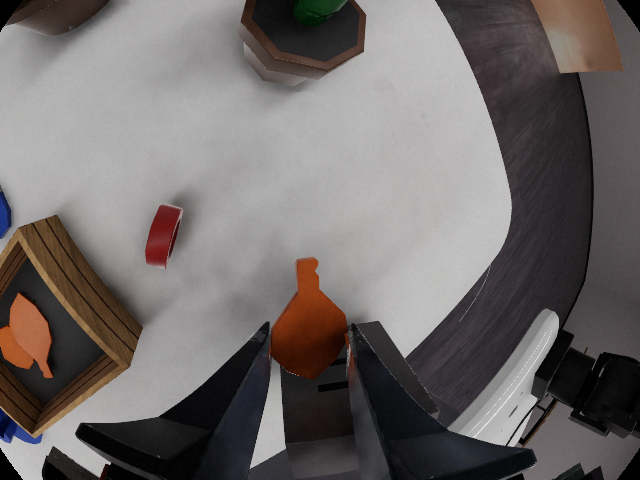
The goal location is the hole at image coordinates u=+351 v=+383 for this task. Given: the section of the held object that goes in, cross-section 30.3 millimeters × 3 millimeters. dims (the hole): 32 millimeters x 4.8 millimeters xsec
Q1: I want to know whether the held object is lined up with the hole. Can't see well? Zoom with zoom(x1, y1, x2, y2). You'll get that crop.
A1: zoom(210, 210, 460, 460)
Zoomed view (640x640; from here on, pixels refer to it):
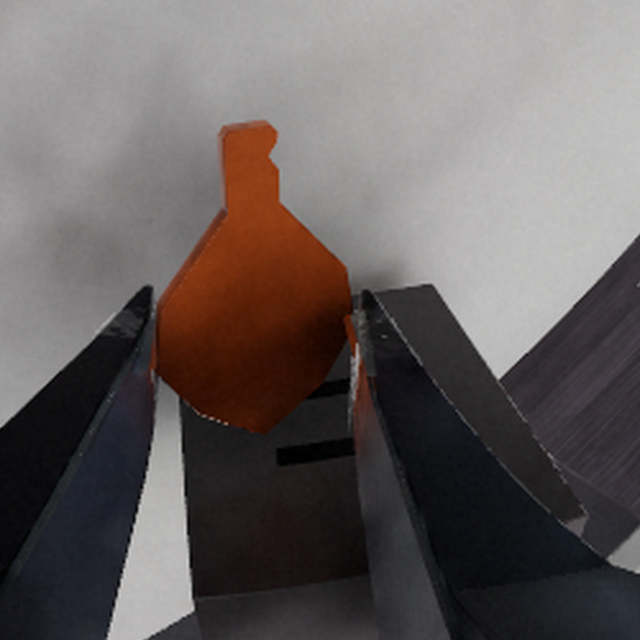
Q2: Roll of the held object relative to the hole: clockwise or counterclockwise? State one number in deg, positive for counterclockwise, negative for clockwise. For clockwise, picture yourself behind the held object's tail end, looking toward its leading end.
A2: 12
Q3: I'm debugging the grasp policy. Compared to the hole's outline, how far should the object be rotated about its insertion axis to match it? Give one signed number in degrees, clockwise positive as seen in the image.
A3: 12°
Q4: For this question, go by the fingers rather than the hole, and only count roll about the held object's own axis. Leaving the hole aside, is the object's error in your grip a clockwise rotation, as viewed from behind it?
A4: No
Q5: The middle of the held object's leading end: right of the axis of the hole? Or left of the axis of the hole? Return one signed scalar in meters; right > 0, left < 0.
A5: -0.0176
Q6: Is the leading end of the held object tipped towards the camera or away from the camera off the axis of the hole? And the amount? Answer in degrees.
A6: away, 1°
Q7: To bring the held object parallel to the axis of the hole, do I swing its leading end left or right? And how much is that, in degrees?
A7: right, 1°
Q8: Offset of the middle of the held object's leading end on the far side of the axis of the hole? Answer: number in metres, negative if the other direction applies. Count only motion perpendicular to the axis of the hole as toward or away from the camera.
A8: -0.0022
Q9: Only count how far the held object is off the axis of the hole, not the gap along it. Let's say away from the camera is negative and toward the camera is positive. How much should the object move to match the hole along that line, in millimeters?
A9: -2.2 mm
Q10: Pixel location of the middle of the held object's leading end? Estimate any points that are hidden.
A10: [262, 430]
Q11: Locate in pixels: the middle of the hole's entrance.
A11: [361, 444]
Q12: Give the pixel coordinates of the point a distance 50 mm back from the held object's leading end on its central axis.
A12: [248, 176]
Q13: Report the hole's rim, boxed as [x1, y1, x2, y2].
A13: [272, 420, 447, 466]
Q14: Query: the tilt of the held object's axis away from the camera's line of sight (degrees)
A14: 44°
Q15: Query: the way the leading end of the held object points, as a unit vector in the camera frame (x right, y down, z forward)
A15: [0.03, 0.96, 0.27]
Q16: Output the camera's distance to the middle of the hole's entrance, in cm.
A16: 13.0 cm
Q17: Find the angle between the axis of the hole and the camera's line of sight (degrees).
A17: 44°
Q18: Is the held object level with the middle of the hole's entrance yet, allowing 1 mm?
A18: no
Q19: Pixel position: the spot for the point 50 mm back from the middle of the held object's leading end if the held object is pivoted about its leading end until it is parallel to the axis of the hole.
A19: [245, 174]
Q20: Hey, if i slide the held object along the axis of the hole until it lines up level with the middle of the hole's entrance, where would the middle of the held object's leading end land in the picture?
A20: [264, 454]
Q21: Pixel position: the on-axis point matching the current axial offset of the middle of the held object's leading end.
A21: [362, 420]
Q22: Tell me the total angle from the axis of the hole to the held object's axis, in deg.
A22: 1°
